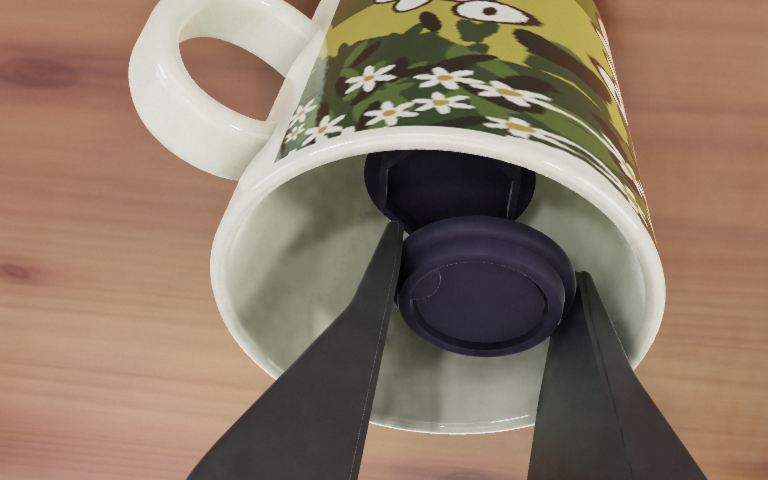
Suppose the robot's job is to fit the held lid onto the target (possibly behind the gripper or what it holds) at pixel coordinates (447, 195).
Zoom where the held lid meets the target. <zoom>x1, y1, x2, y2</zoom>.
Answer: <zoom>250, 20, 670, 440</zoom>
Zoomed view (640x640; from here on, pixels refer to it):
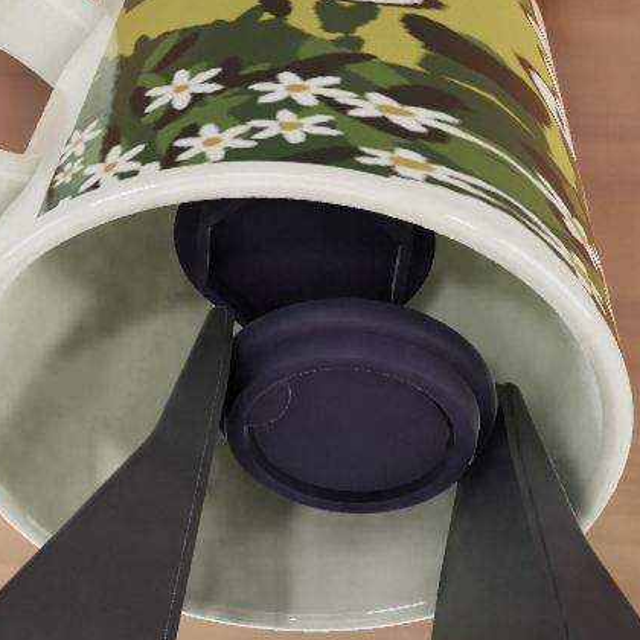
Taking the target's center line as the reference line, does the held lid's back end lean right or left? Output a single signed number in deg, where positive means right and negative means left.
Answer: -1
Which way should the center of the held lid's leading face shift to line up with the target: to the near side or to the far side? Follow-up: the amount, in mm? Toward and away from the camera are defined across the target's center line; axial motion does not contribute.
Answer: near side, 4.8 mm
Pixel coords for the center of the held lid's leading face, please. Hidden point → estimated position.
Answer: [351, 397]
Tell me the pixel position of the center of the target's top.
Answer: [301, 267]
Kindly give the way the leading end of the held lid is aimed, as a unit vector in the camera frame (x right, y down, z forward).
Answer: [0.13, -0.73, 0.67]
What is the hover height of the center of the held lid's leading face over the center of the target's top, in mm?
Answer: 18.2 mm
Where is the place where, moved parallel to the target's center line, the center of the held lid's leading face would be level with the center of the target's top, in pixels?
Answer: [357, 297]
